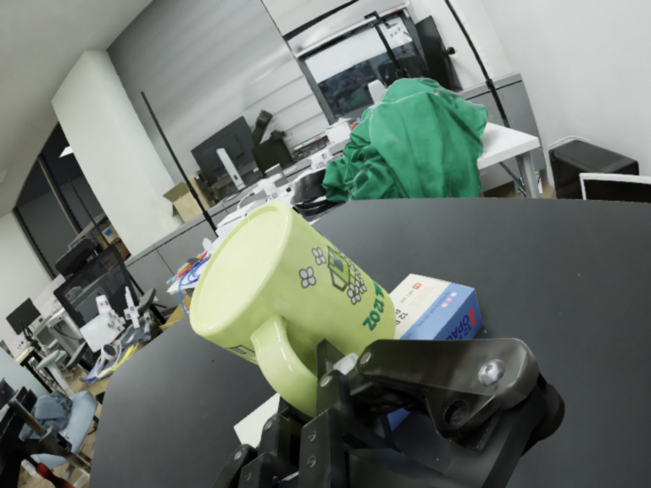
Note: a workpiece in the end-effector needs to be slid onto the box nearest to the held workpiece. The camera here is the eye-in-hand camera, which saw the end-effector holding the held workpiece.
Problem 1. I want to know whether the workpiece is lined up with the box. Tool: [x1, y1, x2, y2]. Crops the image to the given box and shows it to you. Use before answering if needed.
[160, 98, 550, 488]
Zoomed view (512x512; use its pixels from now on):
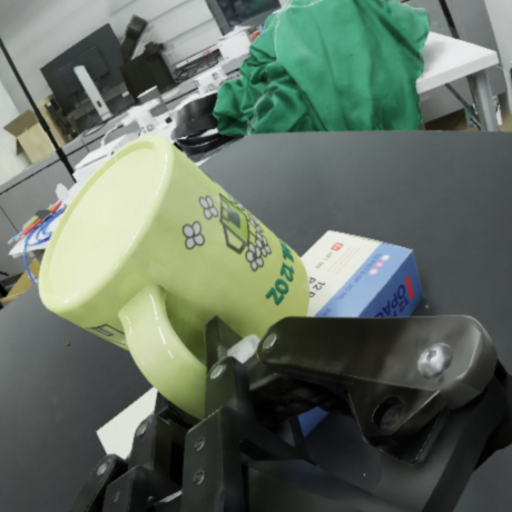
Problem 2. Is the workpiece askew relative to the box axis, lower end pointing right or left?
Right
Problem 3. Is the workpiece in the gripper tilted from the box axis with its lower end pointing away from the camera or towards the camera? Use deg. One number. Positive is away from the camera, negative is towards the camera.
11
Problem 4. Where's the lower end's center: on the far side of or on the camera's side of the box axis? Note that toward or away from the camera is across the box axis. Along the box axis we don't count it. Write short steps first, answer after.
Lower end at [239, 311], box at [256, 350]
Gap along the axis ≈ 24.8 mm
Pushed straight on, it lands at [258, 340]
Its miss has a component of 7.3 px away from the camera
Scale that way ≈ 1.18 px/mm
Offset = 7.3 / 1.18 = 6.2 mm
Final answer: Far side
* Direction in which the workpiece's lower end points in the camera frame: [0.64, 0.56, 0.52]
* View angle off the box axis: 48°
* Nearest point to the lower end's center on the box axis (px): [237, 321]
